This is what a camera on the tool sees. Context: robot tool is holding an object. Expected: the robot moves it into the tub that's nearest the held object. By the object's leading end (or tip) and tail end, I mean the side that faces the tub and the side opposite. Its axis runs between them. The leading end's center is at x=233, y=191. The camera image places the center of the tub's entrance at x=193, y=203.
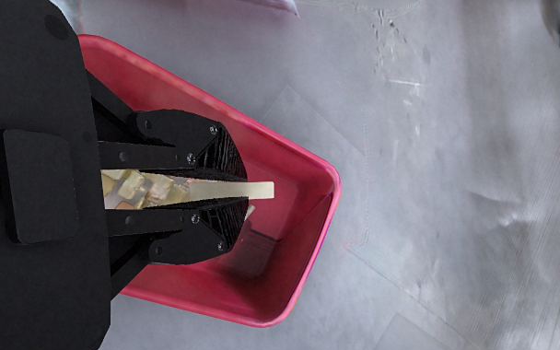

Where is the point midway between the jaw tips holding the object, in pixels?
x=241, y=189
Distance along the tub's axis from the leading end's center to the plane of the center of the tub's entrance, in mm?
Hard to tell when looking along the axis: about 0 to 9 mm. A side view would settle it.
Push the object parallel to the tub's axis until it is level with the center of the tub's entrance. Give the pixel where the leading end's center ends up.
x=233, y=190
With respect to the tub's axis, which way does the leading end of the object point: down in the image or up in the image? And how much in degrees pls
Can't tell exactly from this view: probably between 16.0 deg up and 12.0 deg down. A closer look or another angle would help.
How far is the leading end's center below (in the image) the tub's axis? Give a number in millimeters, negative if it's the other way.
-7.8
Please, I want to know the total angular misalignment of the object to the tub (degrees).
1.9 deg
